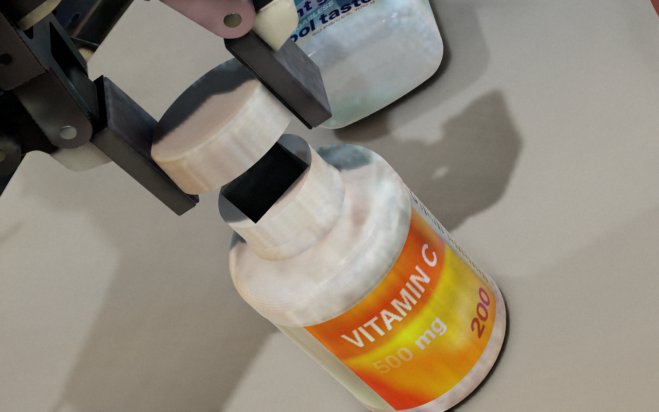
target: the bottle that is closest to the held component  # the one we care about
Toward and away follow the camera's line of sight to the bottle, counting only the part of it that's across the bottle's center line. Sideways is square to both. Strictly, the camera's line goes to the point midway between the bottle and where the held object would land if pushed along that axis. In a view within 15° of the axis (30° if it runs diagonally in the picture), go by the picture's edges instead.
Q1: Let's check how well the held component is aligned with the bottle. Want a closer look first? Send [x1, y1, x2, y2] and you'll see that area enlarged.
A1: [70, 30, 360, 320]
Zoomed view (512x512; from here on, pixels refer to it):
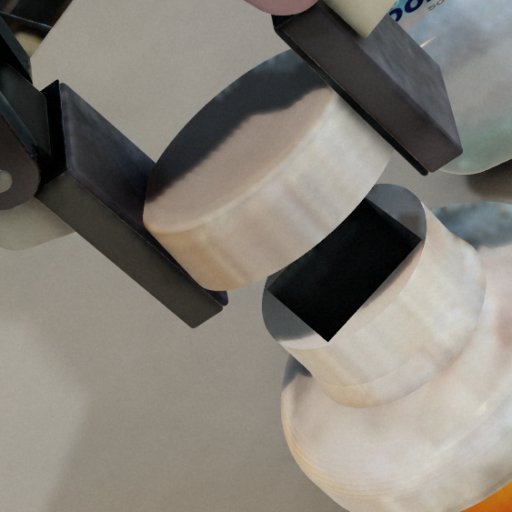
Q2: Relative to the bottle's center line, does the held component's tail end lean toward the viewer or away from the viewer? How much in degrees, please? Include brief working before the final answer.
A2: If it were straight, the held component would be seen about 56° from end-on
It's seen about 67° from end-on
Its tail end leans 67 - 56 = 11° away from the viewer, so its leading end points toward the viewer
Answer: Away, 11 degrees
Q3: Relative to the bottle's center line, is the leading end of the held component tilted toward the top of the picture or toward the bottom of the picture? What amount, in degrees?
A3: Down, 3 degrees
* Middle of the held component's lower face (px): (293, 193)
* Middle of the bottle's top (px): (342, 264)
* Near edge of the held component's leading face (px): (333, 230)
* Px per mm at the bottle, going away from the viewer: 3.9
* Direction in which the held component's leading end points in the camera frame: [0.58, 0.67, 0.46]
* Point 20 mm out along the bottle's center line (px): (265, 188)
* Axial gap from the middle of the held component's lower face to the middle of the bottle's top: 15.3 mm
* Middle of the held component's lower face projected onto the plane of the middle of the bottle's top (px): (352, 252)
